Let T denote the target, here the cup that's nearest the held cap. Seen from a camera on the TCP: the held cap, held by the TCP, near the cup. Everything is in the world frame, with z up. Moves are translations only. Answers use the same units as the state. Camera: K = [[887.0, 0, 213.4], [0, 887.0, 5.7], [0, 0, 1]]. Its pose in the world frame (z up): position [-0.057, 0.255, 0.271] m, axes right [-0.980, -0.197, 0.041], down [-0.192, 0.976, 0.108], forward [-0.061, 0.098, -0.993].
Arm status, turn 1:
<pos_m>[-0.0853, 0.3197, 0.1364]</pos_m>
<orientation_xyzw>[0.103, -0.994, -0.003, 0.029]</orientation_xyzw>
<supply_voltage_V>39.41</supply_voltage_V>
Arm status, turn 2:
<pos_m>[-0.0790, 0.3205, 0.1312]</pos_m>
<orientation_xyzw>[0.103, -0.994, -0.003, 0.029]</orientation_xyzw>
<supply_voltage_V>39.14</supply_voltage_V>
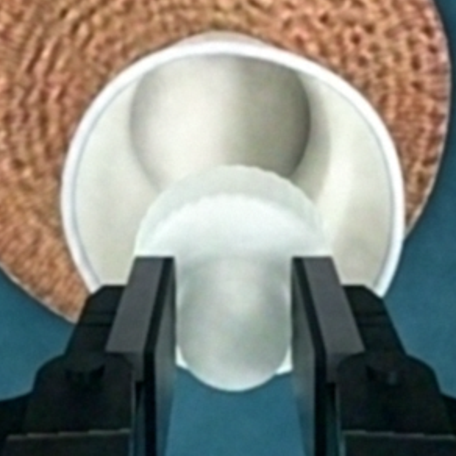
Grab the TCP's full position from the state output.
[-0.0790, 0.3205, 0.1312]
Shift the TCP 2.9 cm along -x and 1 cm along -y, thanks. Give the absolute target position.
[-0.1080, 0.3105, 0.1312]
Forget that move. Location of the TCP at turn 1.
[-0.0853, 0.3197, 0.1364]
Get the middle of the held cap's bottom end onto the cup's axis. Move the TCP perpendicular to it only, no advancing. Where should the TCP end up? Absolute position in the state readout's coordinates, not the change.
[-0.0788, 0.3159, 0.1312]
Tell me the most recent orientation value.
[0.103, -0.994, -0.003, 0.029]
